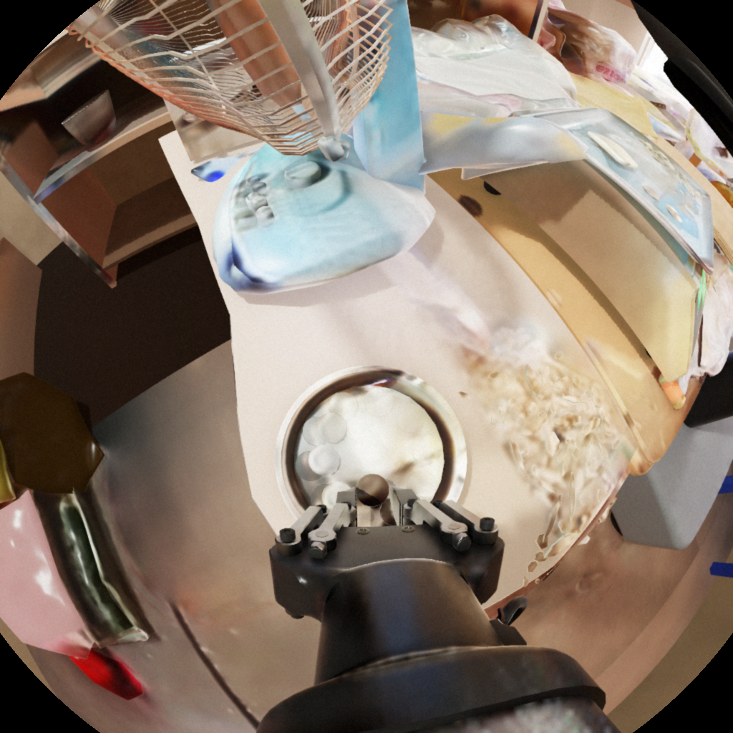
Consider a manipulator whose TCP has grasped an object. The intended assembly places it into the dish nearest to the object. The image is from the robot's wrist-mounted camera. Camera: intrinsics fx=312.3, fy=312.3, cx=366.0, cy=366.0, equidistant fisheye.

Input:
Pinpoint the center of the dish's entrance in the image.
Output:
[371, 458]
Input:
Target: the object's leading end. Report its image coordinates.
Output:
[372, 490]
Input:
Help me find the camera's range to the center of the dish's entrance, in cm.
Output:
23.8 cm
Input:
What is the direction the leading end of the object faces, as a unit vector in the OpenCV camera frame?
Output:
[-0.04, 0.19, 0.98]
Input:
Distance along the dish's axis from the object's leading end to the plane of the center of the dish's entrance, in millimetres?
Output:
Can't tell exactly from nearly end-on: roughly 0 to 18 mm. A look from the side would settle it.
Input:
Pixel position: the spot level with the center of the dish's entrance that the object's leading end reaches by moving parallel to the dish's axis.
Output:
[372, 489]
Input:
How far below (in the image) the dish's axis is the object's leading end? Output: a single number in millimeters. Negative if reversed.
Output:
23.5
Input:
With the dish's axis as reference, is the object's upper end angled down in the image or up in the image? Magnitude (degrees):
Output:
Hard to tell from this view: somewhere between 33° up and 55° down. I'd look again from closer, or from another side.
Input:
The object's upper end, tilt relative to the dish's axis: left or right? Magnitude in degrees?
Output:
Hard to tell from this view: somewhere between 68° left and 19° right. I'd look again from closer, or from another side.
